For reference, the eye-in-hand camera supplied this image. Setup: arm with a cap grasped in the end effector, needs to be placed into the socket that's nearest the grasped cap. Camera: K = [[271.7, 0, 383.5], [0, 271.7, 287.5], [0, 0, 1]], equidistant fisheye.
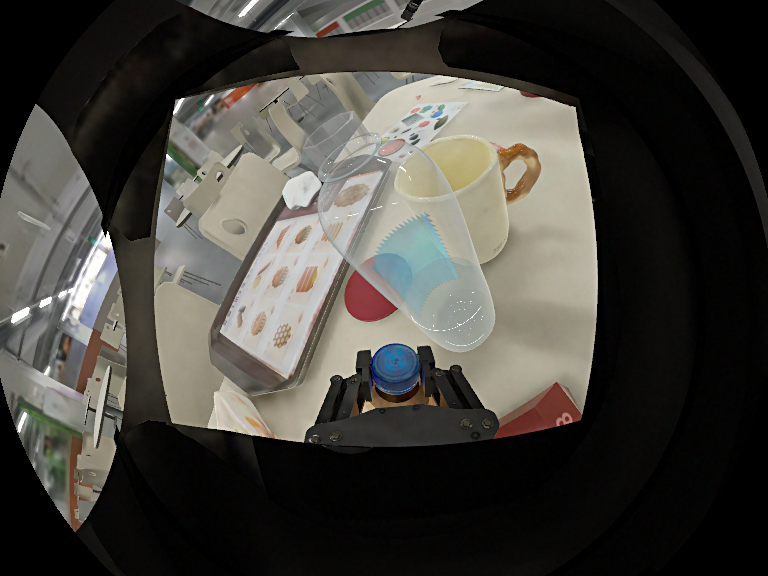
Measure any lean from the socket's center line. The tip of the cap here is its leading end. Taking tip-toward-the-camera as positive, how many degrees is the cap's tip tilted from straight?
5 degrees
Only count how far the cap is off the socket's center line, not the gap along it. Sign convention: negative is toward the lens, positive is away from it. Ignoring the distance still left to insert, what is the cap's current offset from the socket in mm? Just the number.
2
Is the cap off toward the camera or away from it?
away
